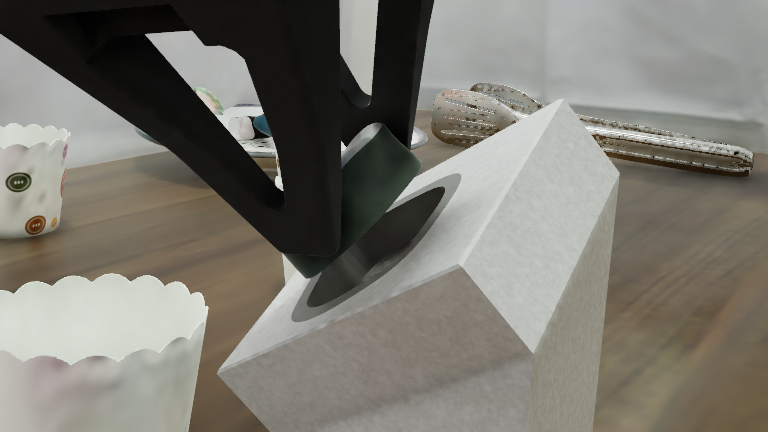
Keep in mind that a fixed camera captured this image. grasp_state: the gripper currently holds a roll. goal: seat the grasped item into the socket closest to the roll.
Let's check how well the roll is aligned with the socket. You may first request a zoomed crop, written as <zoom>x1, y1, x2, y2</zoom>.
<zoom>200, 70, 490, 360</zoom>
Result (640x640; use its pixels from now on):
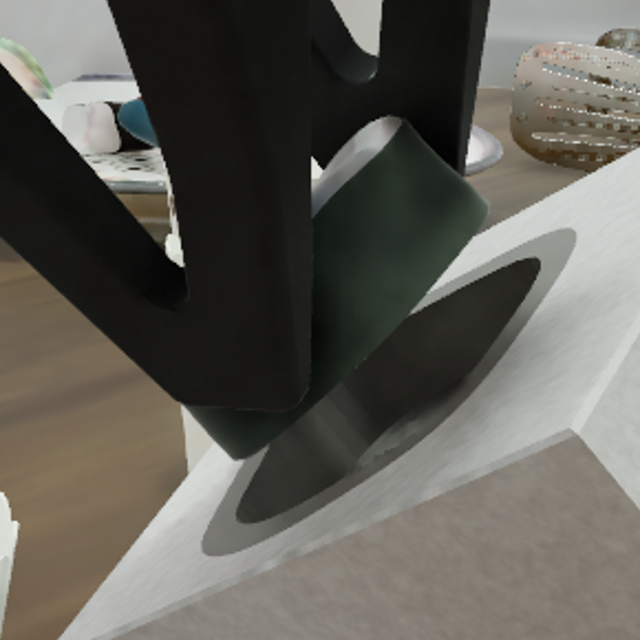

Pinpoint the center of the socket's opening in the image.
(384, 386)

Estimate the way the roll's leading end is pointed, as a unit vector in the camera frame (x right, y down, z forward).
[0.70, 0.71, 0.11]

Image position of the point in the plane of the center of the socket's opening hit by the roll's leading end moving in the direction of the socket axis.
(399, 376)

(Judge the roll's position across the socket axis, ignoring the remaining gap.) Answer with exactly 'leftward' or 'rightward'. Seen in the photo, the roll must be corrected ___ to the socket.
leftward

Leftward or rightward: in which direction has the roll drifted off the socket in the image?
Rightward

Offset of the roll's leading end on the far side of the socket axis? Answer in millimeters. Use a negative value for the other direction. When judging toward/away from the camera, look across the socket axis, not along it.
-1

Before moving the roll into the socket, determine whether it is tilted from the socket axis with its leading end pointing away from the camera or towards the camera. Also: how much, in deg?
Towards, 7.3 degrees

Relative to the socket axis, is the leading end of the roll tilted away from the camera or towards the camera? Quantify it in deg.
Towards, 7.3 degrees
